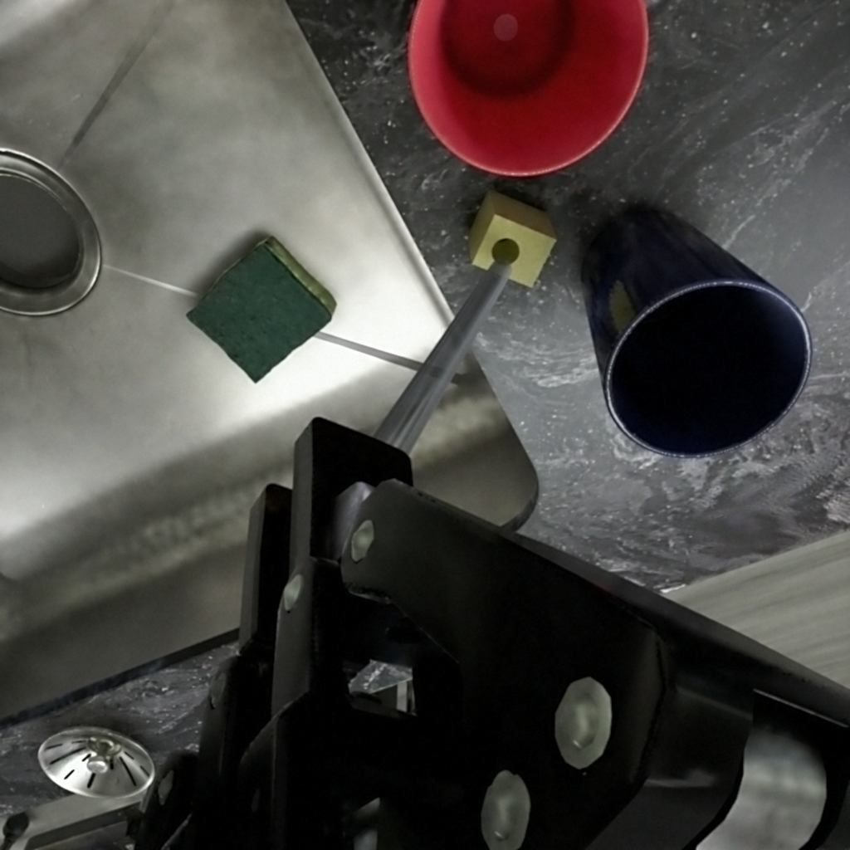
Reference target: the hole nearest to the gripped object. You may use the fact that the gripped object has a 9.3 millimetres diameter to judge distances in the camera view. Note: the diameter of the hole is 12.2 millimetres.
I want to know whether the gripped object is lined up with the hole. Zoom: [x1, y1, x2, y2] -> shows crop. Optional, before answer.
[450, 200, 550, 300]
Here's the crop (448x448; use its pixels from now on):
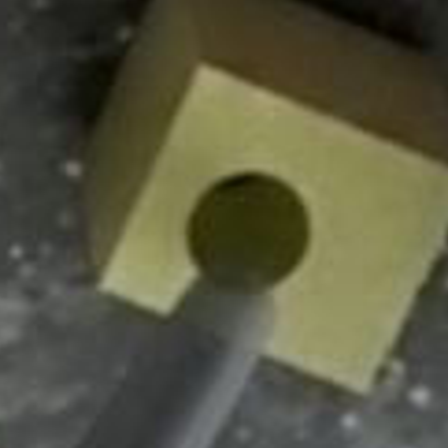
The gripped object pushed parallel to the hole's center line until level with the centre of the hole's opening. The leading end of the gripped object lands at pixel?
(220, 273)
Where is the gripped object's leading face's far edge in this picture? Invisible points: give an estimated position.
(237, 360)
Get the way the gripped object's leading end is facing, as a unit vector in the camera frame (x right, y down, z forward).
[0.23, -0.40, 0.89]
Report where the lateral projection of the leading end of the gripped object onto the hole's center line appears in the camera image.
(257, 271)
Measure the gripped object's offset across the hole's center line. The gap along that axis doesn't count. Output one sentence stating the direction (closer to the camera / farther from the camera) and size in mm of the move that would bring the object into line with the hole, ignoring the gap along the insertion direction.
Move it 3.2 mm closer to the camera.
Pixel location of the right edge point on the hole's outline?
(310, 217)
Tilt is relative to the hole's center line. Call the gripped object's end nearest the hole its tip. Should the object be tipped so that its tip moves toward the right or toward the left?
Its tip should move toward the left.
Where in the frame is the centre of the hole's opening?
(248, 233)
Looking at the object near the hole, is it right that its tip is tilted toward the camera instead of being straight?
No
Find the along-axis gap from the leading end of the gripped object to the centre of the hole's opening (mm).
10.3 mm
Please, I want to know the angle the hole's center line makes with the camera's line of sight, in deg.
20.6°
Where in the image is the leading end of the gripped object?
(228, 312)
